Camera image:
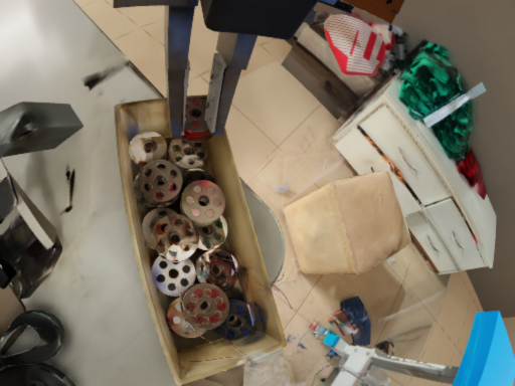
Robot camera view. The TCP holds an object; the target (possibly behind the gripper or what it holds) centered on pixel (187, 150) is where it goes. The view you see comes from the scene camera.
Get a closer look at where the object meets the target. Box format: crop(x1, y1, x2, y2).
crop(150, 80, 260, 190)
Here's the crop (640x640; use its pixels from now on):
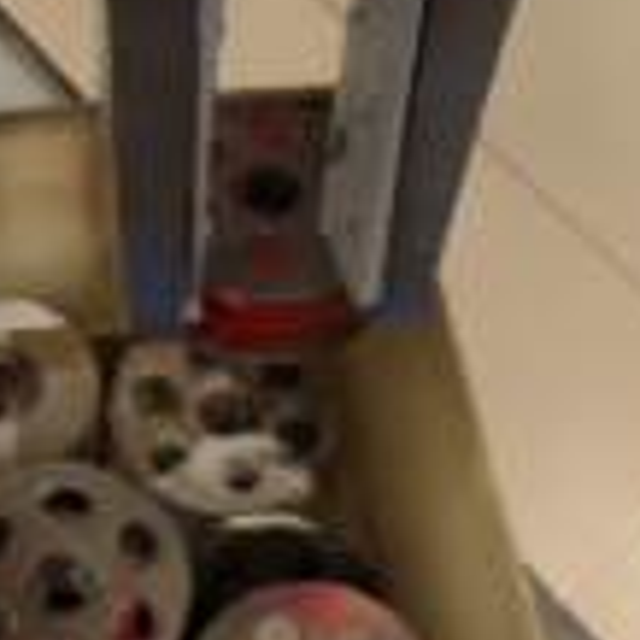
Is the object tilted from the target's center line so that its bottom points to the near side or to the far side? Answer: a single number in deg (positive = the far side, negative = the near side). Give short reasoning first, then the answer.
If it were straight, the object would be seen about 34° from end-on
It's seen about 41° from end-on
Its tail end leans 41 - 34 = 7° to the far side, so its bottom points to the near side
Answer: -7
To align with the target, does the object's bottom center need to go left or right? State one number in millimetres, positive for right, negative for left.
-0.2
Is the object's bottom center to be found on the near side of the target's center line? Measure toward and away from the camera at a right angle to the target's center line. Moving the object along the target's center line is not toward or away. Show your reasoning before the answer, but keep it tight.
Bottom at (258, 264), target at (222, 408)
Gap along the axis ≈ 20.9 mm
Pushed straight on, it lands at (234, 363)
Its miss has a component of 47.1 px to the far side
Scale that way ≈ 7.72 px/mm
Offset = 47.1 / 7.72 = 6.1 mm
Answer: no
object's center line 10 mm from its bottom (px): (269, 198)
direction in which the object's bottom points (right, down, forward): [-0.31, 0.43, 0.85]
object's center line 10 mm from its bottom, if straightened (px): (272, 209)
